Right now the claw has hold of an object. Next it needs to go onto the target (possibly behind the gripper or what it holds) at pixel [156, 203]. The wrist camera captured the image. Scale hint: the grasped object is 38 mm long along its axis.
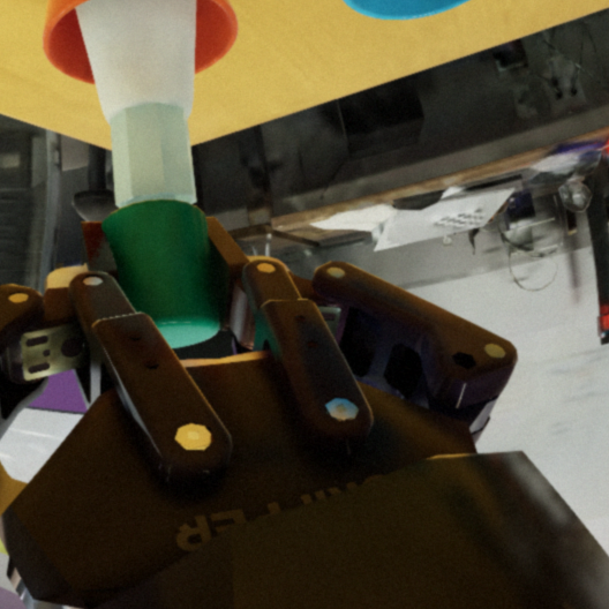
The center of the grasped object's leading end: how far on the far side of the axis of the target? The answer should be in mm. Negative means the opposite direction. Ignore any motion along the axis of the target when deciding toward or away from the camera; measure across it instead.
-13.3
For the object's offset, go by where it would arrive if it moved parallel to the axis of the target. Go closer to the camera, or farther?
Farther.
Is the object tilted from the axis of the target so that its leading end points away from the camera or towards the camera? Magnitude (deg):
away, 15 deg
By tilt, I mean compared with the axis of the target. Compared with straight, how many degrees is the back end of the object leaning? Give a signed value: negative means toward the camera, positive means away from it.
-15°
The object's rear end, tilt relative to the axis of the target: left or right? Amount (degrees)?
right, 2 deg
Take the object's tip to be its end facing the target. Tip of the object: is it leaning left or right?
Left.
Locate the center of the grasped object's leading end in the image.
[152, 223]
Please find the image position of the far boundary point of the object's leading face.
[155, 244]
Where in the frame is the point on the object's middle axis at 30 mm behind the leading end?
[162, 312]
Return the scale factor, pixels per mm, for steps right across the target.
2.8
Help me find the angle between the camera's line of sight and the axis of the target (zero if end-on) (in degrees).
77 deg
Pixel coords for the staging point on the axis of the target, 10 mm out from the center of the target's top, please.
[159, 231]
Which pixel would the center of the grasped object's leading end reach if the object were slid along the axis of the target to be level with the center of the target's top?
[150, 194]
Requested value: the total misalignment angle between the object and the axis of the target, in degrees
15 deg
